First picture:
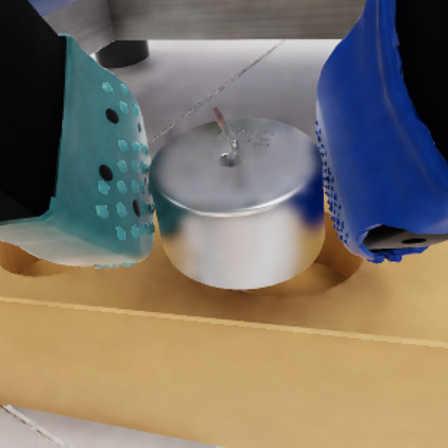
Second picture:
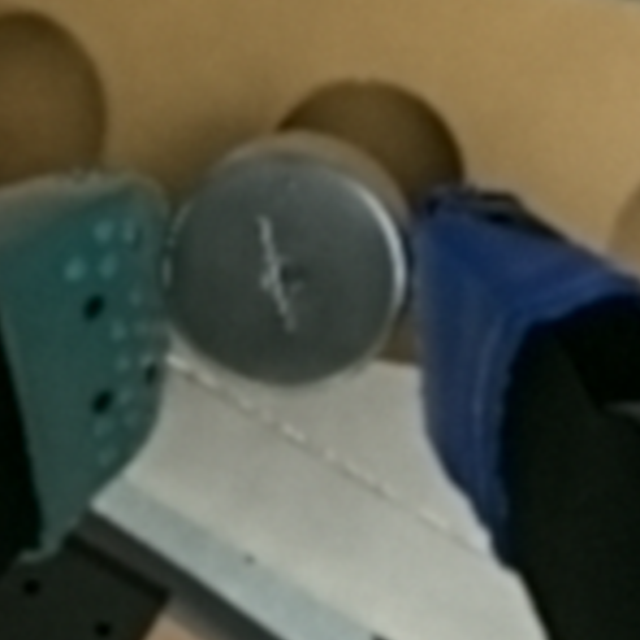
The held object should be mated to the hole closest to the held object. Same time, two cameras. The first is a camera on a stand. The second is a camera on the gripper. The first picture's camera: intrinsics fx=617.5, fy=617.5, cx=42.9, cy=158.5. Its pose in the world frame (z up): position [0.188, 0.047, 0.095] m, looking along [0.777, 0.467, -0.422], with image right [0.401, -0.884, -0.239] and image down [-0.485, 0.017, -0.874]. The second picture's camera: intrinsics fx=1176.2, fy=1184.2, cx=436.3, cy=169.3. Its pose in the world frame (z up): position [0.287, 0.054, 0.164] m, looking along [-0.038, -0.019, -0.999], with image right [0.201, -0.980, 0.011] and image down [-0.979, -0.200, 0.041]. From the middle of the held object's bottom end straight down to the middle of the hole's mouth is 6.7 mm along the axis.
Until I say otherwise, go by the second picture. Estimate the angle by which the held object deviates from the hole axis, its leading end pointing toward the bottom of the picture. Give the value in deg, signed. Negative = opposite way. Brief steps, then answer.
Leading end at (300, 243)
20 mm back along its center line: (278, 289)
If it were straight, that would be at (277, 265)
The difference has a component of 24.3 px toward the bottom of the picture
At about 10.82 px/mm, that's 24.3 / 10.82 = 2.2 mm
Its back end leans asin(2.2 / 20) = 6° that way, so its leading end points toward the top of the picture
Final answer: -6
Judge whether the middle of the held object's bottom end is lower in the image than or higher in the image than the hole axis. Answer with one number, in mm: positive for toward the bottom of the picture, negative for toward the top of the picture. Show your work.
Leading end at (300, 243), hole at (357, 189)
Gap along the axis ≈ 6.7 mm
Pushed straight in, it lands at (306, 236)
Its miss has a component of 47.9 px toward the bottom of the picture
Scale that way ≈ 8.72 px/mm
Offset = 47.9 / 8.72 = 5.5 mm
Final answer: 5.5
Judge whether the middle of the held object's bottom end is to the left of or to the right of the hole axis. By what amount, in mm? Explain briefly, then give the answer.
Leading end at (300, 243), hole at (357, 189)
Gap along the axis ≈ 6.7 mm
Pushed straight in, it lands at (306, 236)
Its miss has a component of 51.1 px to the left
Scale that way ≈ 8.69 px/mm
Offset = 51.1 / 8.69 = 5.9 mm
Final answer: Left, 5.9 mm
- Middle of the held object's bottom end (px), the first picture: (240, 235)
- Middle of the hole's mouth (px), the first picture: (279, 246)
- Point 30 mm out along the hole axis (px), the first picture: (263, 81)
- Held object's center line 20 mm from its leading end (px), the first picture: (226, 129)
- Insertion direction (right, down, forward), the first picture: [0.24, 0.87, 0.42]
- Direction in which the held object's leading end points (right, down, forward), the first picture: [0.26, 0.82, 0.52]
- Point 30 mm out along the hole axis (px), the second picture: (338, 208)
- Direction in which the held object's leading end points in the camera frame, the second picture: [-0.01, -0.15, 0.99]
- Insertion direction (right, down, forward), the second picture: [-0.01, -0.04, 1.00]
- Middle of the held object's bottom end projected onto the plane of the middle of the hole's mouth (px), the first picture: (244, 268)
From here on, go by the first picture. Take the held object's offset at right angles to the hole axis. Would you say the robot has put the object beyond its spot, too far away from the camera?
No
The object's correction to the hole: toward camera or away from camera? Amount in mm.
Away from camera, 5.6 mm.
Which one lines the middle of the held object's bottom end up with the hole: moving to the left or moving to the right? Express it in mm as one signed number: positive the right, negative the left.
5.8
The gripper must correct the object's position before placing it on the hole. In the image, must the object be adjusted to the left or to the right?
To the right
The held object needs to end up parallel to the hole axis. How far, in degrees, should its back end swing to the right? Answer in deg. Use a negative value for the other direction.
0
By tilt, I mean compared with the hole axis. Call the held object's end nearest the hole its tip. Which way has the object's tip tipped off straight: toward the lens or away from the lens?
Away from the lens, by 6°.
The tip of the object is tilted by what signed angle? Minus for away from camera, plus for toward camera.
-6°
